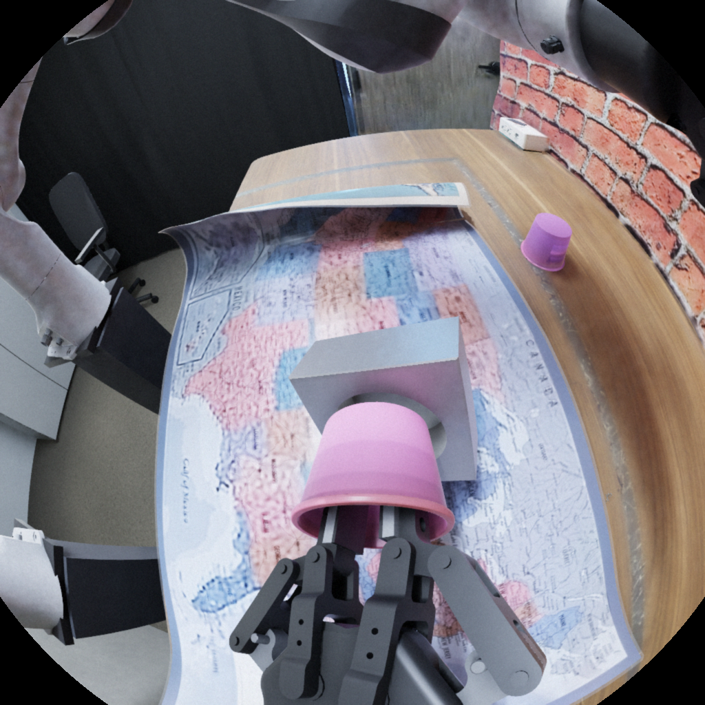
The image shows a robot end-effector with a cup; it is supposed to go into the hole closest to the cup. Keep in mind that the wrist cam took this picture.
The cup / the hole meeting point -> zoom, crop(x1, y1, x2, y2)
crop(230, 330, 490, 590)
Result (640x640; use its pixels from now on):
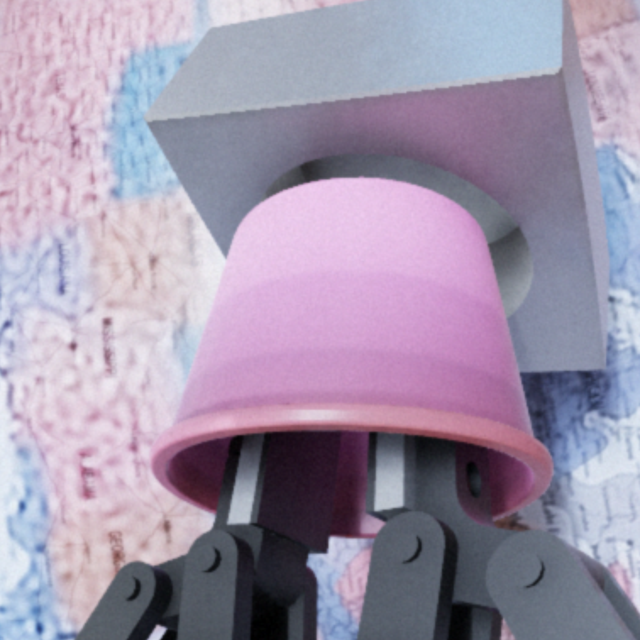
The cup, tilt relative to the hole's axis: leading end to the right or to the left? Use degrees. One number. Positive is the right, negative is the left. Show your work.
Leading end at [360, 260]
50 mm back along its center line: [350, 479]
If it were straight, that would be at [287, 463]
The difference has a component of 65.2 px to the right
At about 5.59 px/mm, that's 65.2 / 5.59 = 11.7 mm
Its back end leans asin(11.7 / 50) = 14° that way, so its leading end points to the left
So: -14
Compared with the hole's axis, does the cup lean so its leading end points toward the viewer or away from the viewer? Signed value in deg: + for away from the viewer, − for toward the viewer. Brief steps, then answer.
If it were straight, the cup would be seen about 52° from end-on
It's seen about 55° from end-on
Its back end leans 55 - 52 = 3° away from the viewer, so its leading end points toward the viewer
So: -3
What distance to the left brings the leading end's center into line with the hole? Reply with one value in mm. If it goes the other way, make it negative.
-6.4
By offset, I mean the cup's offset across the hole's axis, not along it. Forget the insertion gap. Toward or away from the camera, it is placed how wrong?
Too much toward the camera
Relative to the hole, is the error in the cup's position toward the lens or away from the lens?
Toward the lens
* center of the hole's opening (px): [389, 261]
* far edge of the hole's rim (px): [364, 333]
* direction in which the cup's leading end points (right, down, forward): [0.08, -0.63, 0.78]
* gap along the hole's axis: 7.2 mm
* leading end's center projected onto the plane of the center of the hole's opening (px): [368, 236]
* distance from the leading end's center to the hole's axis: 8.9 mm
